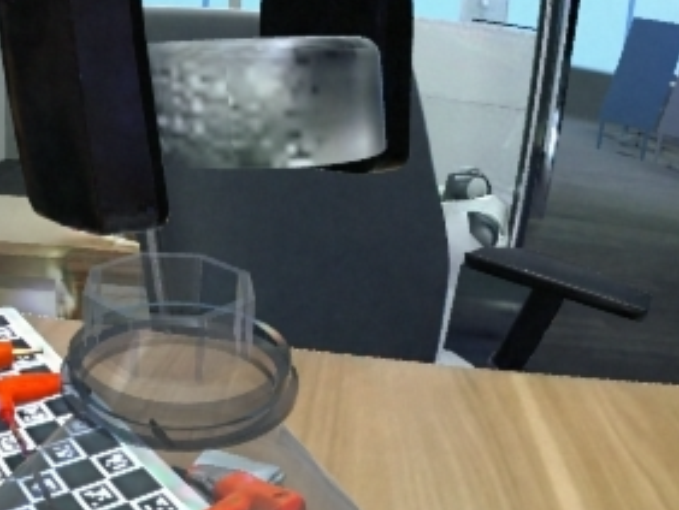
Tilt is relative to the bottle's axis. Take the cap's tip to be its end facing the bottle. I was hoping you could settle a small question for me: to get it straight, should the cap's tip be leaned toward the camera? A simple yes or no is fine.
No

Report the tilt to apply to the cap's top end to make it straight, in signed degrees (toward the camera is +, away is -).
+3°

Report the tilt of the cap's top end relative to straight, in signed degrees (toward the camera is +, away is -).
-3°

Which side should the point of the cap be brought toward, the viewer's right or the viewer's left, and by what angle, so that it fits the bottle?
The viewer's left, 6°

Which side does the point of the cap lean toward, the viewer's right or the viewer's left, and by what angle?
The viewer's right, 6°

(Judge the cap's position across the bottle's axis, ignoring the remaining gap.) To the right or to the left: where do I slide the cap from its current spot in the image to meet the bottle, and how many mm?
To the left, 9 mm

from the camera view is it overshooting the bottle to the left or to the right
to the right

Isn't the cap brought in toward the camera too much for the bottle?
Yes

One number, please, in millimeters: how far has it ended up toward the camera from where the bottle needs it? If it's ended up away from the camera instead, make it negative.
+4 mm

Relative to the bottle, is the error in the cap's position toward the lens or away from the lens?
Toward the lens
